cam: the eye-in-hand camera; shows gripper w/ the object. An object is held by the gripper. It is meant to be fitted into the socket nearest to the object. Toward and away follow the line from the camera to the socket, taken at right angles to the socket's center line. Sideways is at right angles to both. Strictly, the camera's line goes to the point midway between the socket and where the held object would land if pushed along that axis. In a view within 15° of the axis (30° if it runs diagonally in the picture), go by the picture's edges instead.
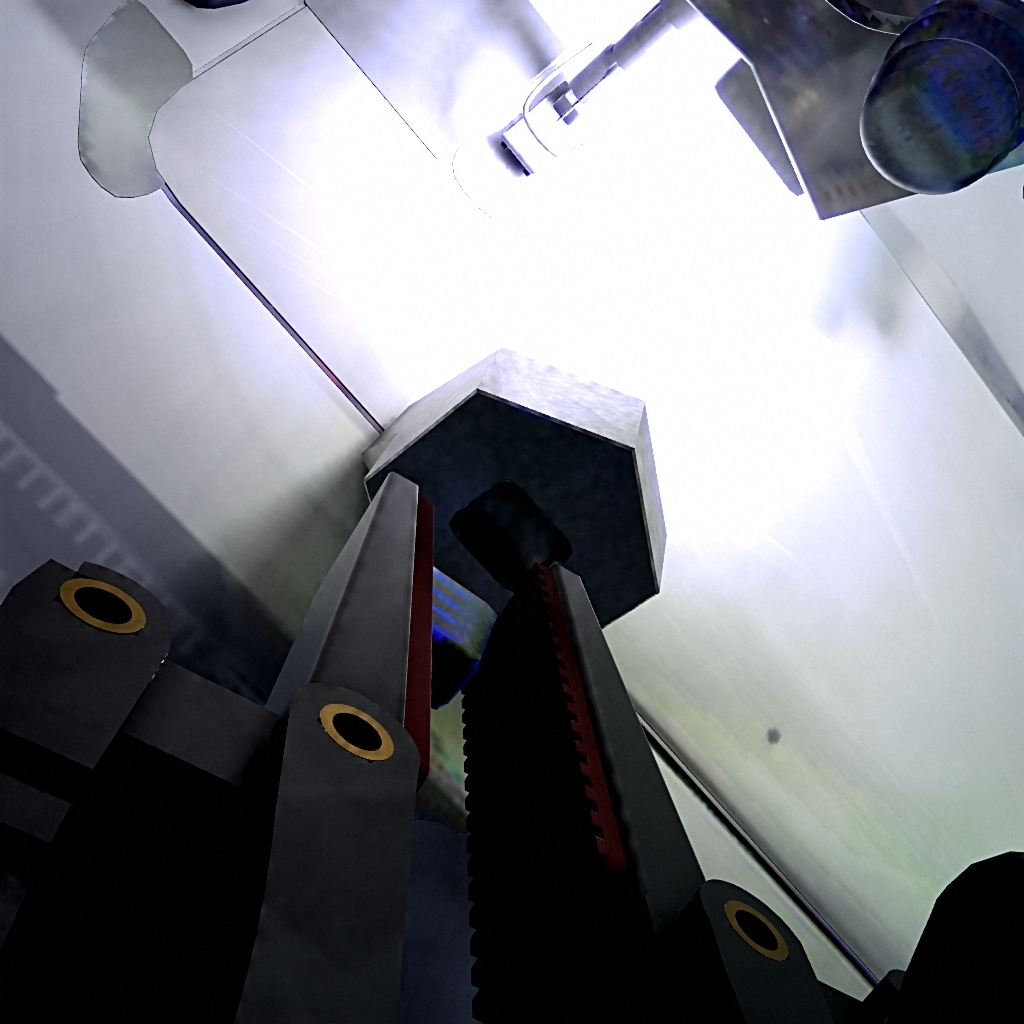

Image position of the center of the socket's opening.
[510, 537]
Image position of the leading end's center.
[436, 607]
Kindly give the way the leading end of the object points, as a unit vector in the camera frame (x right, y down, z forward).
[0.20, -0.46, 0.86]
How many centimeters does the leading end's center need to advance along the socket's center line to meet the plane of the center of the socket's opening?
4.4 cm
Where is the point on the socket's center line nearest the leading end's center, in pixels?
[458, 669]
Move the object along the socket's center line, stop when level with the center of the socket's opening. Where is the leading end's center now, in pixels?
[493, 484]
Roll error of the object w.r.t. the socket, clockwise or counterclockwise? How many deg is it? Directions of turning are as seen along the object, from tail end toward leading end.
Counterclockwise, 14 degrees
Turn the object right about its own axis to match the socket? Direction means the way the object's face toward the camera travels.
Yes
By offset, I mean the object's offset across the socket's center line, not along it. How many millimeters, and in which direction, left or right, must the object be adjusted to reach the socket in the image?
7 mm, right
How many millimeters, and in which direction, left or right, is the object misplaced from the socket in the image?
7 mm, left
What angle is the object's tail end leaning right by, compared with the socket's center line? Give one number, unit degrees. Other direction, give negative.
0
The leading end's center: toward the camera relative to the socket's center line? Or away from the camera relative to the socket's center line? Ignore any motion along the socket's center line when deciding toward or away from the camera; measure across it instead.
Toward
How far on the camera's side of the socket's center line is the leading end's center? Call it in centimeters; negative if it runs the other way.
0.9
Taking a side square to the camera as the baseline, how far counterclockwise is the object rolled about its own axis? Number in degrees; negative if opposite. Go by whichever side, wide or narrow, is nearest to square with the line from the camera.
-11
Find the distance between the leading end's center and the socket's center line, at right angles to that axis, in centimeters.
1.1 cm
